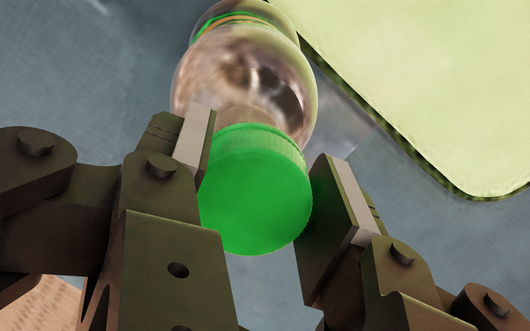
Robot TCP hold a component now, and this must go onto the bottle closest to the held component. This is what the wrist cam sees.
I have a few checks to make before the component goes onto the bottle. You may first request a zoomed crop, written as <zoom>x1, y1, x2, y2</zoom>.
<zoom>130, 50, 350, 270</zoom>
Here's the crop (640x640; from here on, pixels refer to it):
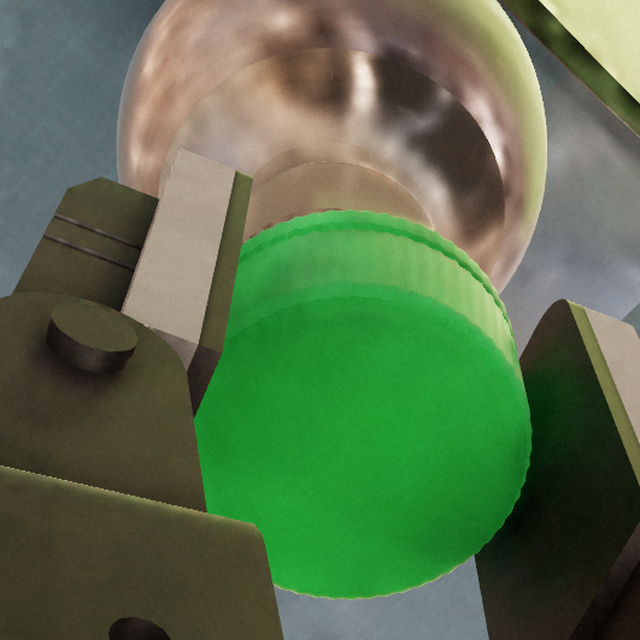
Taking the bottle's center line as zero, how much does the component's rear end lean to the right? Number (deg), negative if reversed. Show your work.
Leading end at (348, 362)
10 mm back along its center line: (350, 414)
If it were straight, that would be at (349, 415)
The difference has a component of 1.3 px to the right
At about 11.62 px/mm, that's 1.3 / 11.62 = 0.1 mm
Its rear end leans asin(0.1 / 10) = 1° that way, so its leading end points to the left
Final answer: +1
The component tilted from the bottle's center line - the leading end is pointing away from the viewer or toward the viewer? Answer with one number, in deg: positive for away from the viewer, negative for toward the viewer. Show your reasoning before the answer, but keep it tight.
If it were straight, the component would be seen about 27° from end-on
It's seen about 27° from end-on
Its rear end leans 27 - 27 = 0°
Final answer: 0
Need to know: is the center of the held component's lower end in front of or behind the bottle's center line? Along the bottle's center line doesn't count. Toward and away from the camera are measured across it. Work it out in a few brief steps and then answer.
Leading end at (348, 362), bottle at (330, 317)
Gap along the axis ≈ 23.5 mm
Pushed straight on, it lands at (347, 262)
Its miss has a component of 55.4 px toward the viewer
Scale that way ≈ 8.38 px/mm
Offset = 55.4 / 8.38 = 6.6 mm
Final answer: in front
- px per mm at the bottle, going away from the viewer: 8.2
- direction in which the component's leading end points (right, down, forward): [-0.05, -0.43, 0.90]
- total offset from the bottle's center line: 6.8 mm
